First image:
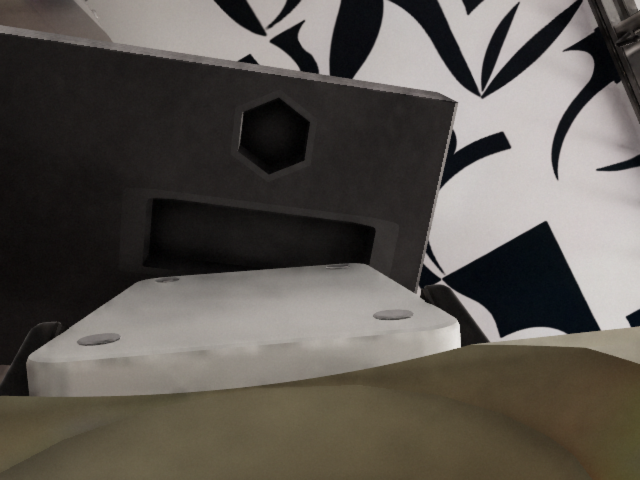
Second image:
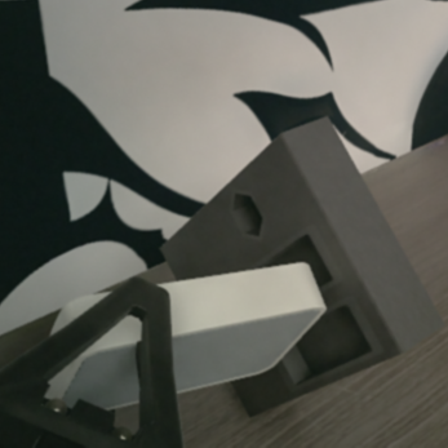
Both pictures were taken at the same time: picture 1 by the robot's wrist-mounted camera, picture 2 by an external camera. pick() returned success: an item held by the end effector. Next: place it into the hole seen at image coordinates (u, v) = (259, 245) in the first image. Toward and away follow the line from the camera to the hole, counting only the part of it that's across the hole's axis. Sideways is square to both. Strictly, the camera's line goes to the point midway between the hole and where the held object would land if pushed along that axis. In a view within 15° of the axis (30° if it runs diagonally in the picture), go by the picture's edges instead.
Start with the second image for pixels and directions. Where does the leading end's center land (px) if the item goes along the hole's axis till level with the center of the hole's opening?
[302, 312]

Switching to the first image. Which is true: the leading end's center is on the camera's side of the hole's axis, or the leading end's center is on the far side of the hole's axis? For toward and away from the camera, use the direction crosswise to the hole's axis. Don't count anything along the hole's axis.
Far side

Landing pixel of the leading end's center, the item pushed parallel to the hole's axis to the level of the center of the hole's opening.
[257, 295]

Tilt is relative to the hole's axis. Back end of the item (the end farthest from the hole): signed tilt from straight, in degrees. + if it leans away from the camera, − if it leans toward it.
-16°

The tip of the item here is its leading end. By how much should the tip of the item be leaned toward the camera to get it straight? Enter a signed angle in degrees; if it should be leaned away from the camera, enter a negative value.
16°

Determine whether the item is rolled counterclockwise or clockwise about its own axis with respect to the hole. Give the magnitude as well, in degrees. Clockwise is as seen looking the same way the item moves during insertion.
11° counterclockwise

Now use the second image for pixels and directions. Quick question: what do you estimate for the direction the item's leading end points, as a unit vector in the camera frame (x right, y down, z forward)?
[0.78, -0.06, 0.62]

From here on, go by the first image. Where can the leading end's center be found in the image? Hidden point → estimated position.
[256, 304]

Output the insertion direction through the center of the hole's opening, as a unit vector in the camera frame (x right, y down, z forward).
[-0.06, -0.33, 0.94]

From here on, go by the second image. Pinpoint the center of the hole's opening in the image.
[282, 280]

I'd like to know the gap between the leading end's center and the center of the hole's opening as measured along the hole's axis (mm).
6.4

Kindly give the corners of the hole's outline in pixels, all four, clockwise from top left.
[239, 281], [307, 232], [333, 279], [261, 322]

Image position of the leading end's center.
[291, 318]

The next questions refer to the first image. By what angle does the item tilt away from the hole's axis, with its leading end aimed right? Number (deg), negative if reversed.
0

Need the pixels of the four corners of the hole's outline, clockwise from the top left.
[147, 195], [376, 225], [364, 292], [142, 266]

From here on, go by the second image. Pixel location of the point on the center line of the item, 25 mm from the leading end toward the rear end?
[240, 328]

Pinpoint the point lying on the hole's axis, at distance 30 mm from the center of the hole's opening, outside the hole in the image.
[229, 308]

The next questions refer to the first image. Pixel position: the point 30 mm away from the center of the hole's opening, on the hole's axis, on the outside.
[256, 284]
